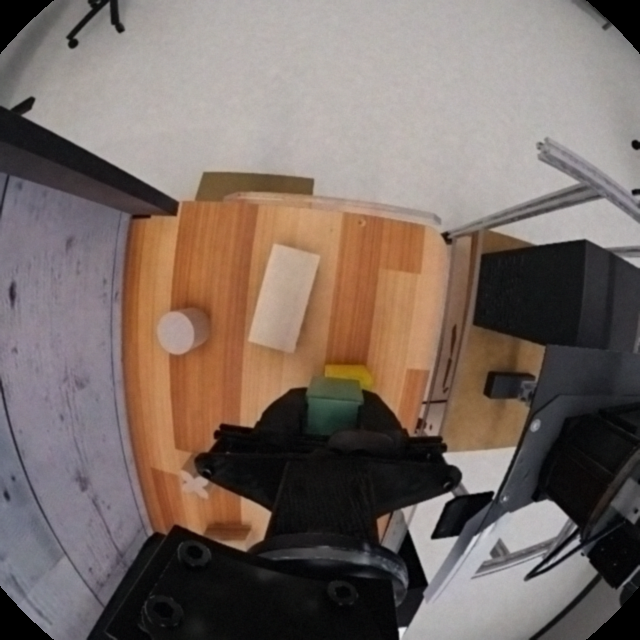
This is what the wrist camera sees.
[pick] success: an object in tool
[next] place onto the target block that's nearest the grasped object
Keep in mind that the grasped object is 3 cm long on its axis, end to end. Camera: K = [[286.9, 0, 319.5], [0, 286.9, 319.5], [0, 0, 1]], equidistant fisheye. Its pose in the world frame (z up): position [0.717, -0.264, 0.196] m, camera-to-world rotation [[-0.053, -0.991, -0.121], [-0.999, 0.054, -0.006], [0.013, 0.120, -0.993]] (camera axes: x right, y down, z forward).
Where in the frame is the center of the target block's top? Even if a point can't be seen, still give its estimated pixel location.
(348, 399)

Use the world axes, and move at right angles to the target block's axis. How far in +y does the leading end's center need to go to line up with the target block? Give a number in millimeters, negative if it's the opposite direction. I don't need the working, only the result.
-10.1

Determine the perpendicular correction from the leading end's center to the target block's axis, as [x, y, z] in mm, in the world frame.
[-5.2, -10.1, 0.0]

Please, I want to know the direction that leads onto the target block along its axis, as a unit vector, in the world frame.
[0.00, 0.00, -1.00]

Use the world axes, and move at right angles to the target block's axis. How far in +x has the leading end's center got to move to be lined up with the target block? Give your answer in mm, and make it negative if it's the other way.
-5.2

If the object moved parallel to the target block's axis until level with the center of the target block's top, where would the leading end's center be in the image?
(332, 392)

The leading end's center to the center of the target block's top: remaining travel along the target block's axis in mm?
10.2 mm

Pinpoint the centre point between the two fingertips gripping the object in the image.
(332, 405)

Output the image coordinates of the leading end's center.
(333, 399)

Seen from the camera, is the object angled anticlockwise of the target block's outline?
No

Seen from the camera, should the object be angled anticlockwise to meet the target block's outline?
Yes

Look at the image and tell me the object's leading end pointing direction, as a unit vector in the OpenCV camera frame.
[0.07, -0.14, 0.99]

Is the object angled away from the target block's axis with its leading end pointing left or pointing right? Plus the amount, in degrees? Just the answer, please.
5 degrees right

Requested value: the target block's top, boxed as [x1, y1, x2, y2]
[325, 377, 373, 419]

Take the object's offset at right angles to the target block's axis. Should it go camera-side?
No.

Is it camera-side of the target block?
Yes.

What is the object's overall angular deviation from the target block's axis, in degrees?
5
